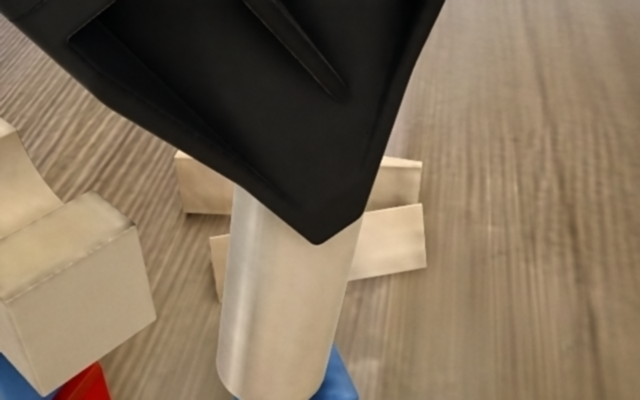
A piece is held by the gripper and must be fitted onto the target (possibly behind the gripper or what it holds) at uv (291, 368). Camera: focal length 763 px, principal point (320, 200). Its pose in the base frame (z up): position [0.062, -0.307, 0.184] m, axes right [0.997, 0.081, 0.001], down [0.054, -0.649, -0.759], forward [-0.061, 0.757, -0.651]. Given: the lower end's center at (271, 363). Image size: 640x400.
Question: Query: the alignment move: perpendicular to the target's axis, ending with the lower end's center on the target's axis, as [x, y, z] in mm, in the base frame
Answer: [5.1, 2.0, 0.0]
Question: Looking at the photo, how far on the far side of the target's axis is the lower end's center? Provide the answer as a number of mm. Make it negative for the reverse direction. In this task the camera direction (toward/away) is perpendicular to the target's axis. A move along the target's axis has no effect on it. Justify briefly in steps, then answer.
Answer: Lower end at (271, 363), target at (291, 368)
Gap along the axis ≈ 4.1 mm
Pushed straight on, it lands at (271, 373)
Its miss has a component of 3.4 px toward the camera
Scale that way ≈ 3.03 px/mm
Offset = 3.4 / 3.03 = 1.1 mm
Answer: -1.1
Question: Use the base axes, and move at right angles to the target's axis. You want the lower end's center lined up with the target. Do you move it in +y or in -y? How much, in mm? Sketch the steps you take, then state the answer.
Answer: Move right ≈ 5.3 mm, along [0.99, 0.16, 0.00]
Move away from the camera ≈ 1.1 mm, along [-0.16, 0.99, 0.00]
y: 5.3 × 0.16 + 1.1 × 0.99 = 1.9 mm
Answer: +y, 1.9 mm
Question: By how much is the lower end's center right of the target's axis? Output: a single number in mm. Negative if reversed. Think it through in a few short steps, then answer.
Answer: Lower end at (271, 363), target at (291, 368)
Gap along the axis ≈ 4.1 mm
Pushed straight on, it lands at (271, 373)
Its miss has a component of 19.8 px left
Scale that way ≈ 3.7 px/mm
Offset = 19.8 / 3.7 = 5.4 mm
Answer: -5.4
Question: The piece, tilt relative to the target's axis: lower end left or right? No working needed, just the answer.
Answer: Left
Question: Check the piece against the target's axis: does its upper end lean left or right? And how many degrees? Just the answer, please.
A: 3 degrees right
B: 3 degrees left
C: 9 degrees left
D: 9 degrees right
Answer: D
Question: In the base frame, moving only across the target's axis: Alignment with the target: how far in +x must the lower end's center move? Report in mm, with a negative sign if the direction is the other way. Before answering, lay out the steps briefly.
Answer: Move right ≈ 5.3 mm, along [0.99, 0.16, 0.00]
Move away from the camera ≈ 1.1 mm, along [-0.16, 0.99, 0.00]
x: 5.3 × 0.99 + 1.1 × -0.16 = 5.1 mm
Answer: +5.1
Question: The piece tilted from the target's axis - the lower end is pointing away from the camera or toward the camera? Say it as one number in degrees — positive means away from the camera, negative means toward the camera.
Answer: -2
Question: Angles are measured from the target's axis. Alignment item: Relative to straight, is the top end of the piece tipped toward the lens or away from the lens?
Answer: The top end is tipped 2° away from the lens.
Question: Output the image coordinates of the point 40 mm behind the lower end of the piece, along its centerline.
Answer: (290, 253)
